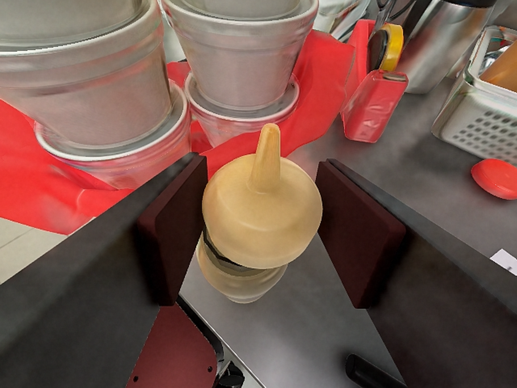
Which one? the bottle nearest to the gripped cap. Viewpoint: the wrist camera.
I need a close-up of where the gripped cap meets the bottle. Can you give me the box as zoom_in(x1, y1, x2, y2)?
zoom_in(150, 100, 360, 310)
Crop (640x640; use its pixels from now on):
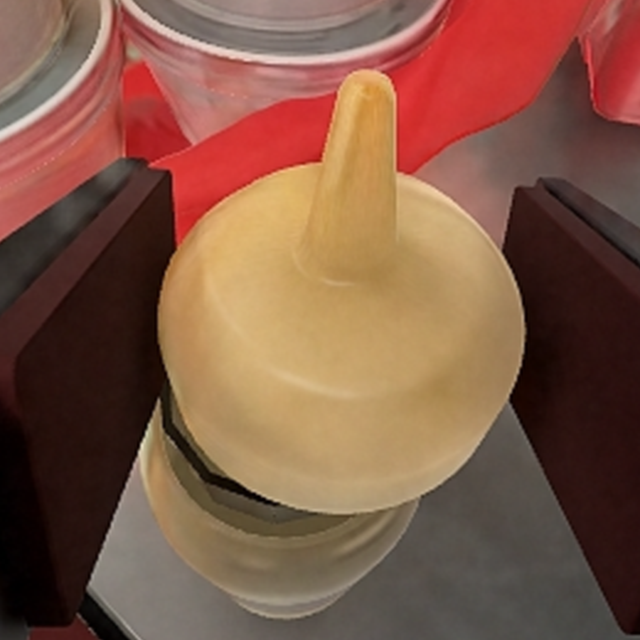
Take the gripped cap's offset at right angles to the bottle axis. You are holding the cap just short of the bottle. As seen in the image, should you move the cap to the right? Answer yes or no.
No
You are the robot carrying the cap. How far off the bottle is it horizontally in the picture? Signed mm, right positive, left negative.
+6.7 mm
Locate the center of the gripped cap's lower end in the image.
(336, 352)
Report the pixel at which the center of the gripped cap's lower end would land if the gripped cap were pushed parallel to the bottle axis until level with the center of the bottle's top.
(333, 374)
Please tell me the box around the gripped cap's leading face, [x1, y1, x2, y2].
[174, 233, 496, 518]
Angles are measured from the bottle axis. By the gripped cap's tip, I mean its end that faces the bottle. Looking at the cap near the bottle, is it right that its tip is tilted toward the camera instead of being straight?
Yes
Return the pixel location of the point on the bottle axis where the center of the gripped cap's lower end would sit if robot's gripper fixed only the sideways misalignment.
(285, 349)
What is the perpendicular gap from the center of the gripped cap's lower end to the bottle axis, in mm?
6.7 mm
